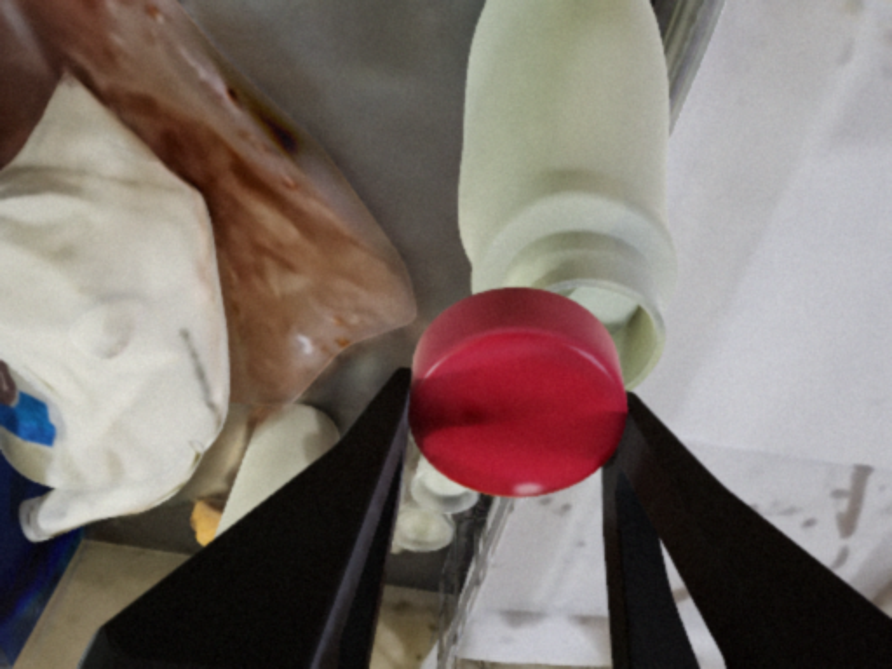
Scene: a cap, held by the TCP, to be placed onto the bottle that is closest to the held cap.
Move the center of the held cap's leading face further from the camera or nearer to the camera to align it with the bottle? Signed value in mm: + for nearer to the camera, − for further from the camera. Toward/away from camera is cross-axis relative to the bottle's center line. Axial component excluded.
-4

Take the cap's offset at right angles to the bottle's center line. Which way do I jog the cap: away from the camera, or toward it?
away

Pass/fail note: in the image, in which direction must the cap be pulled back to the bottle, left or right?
Right

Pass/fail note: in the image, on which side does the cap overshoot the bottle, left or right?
Left

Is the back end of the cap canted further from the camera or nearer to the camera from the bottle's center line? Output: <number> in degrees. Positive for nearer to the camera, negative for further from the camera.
5

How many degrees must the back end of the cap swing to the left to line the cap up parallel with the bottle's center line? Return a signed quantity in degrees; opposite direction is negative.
1

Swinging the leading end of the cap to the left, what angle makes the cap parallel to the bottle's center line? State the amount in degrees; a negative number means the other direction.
-1

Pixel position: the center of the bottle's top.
(581, 347)

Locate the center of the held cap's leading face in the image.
(514, 375)

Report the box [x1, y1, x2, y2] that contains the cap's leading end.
[412, 287, 618, 450]

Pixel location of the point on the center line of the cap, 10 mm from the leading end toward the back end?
(515, 409)

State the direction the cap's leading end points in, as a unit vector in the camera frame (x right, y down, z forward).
[0.06, -0.55, 0.83]

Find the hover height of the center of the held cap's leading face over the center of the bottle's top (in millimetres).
12

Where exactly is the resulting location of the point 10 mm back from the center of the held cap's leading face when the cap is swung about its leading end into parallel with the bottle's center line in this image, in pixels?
(515, 413)

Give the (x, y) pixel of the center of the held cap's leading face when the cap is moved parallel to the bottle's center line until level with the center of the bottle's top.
(513, 336)

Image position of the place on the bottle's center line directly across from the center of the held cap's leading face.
(587, 387)
